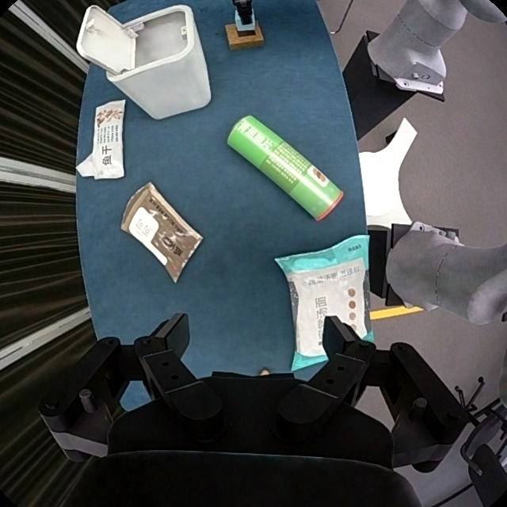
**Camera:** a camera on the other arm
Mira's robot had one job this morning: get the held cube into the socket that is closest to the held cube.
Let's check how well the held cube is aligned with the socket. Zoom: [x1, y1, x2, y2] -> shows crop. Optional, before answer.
[190, 0, 290, 100]
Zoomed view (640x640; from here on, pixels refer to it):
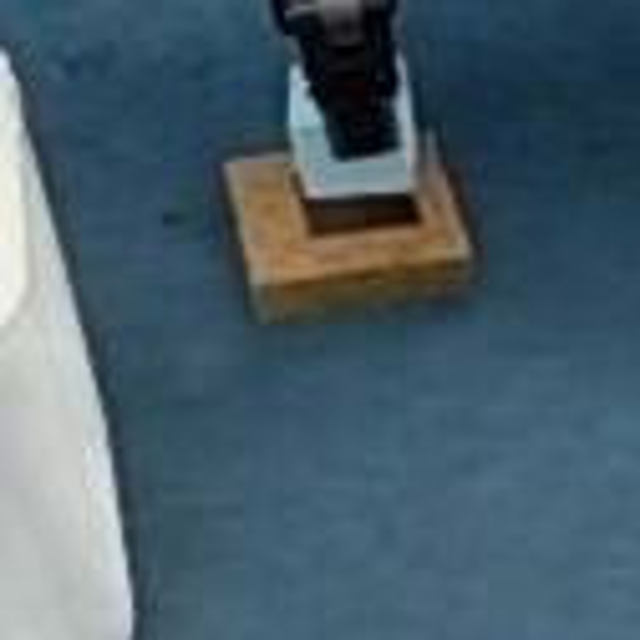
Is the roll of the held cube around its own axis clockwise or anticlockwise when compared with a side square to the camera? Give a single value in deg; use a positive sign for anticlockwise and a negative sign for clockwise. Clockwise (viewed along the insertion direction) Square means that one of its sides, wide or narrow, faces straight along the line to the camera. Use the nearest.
-7
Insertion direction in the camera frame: [0.02, -0.11, 0.99]
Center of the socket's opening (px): [357, 198]
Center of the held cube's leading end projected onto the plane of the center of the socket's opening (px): [362, 200]
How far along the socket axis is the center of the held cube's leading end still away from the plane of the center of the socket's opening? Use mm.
Can't tell exactly at this size: probably 0 to 27 mm. A closer look would help.
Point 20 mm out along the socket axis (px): [354, 159]
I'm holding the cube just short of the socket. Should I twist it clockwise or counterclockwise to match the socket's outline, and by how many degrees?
Counterclockwise, 11 degrees.
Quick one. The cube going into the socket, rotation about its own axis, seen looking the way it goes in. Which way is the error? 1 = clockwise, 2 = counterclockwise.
1
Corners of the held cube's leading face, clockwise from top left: [308, 137], [413, 128], [413, 191], [305, 200]
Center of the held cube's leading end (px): [360, 163]
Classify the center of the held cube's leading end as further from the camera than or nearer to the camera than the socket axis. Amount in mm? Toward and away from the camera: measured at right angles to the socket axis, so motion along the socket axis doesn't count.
Hard to tell from this view: probably between 8.0 mm nearer and 5.0 mm further. I'd look again from closer, or from another side.
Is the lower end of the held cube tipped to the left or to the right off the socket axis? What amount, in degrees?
Right, 5 degrees
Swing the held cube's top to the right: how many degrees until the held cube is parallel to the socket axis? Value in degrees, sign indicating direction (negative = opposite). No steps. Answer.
+5
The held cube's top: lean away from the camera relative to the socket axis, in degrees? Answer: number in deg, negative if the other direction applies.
-1
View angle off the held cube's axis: 48 degrees
